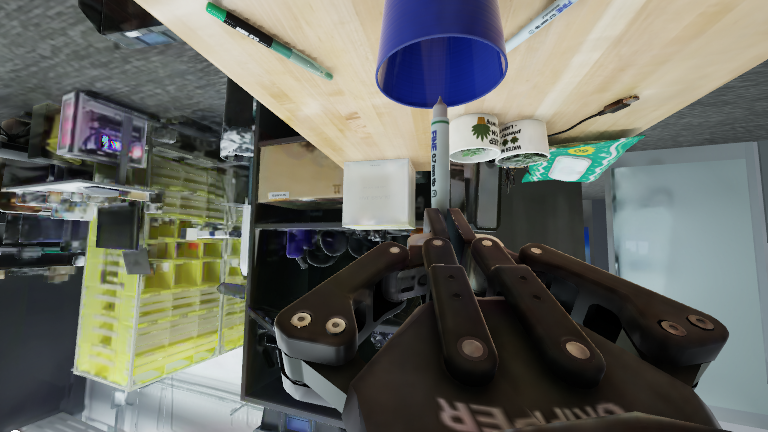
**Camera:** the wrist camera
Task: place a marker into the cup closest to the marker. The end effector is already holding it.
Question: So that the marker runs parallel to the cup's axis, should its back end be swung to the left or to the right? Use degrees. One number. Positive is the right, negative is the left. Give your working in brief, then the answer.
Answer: Leading end at (440, 96)
50 mm back along its center line: (440, 178)
If it were straight, that would be at (440, 178)
The difference has a component of 0.3 px to the left
At about 1.77 px/mm, that's 0.3 / 1.77 = 0.2 mm
Its back end leans asin(0.2 / 50) = 0° that way
=> 0
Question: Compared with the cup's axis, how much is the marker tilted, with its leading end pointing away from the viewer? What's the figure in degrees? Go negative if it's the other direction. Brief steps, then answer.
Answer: If it were straight, the marker would be seen about 62° from end-on
It's seen about 62° from end-on
Its back end leans 62 - 62 = 0°
=> 0
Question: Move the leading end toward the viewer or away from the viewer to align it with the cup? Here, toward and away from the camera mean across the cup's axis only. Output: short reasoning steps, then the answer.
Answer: Leading end at (440, 96), cup at (438, 79)
Gap along the axis ≈ 17.2 mm
Pushed straight in, it lands at (439, 68)
Its miss has a component of 10.7 px toward the viewer
Scale that way ≈ 0.92 px/mm
Offset = 10.7 / 0.92 = 11.6 mm
=> away
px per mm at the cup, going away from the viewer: 0.9
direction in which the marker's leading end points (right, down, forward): [0.02, -0.99, 0.10]
